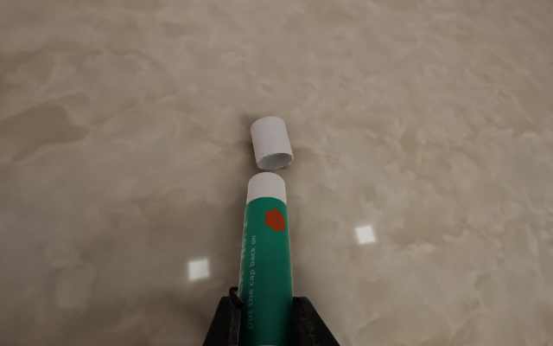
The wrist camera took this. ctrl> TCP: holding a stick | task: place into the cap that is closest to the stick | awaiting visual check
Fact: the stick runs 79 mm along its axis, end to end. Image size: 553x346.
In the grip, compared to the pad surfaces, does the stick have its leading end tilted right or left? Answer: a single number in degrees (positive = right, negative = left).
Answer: 0.0

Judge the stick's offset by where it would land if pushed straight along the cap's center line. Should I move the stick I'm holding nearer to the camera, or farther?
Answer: I should move it farther.

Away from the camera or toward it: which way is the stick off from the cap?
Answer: toward

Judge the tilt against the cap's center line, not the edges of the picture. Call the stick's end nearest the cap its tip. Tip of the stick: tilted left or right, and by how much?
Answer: Right by 7.7°

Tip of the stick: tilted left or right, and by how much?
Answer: Right by 7.7°

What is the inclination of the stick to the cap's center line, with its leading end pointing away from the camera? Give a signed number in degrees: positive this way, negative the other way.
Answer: +25.1

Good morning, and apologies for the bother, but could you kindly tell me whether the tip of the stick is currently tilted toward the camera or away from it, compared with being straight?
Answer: Away
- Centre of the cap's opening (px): [275, 161]
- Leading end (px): [266, 184]
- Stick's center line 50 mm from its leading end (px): [265, 288]
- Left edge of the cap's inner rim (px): [257, 165]
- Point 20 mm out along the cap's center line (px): [283, 197]
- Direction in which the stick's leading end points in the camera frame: [-0.02, -0.69, 0.72]
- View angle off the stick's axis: 46.4 degrees
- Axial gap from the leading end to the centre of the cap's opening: 12.8 mm
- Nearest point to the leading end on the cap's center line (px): [280, 184]
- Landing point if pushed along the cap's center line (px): [262, 161]
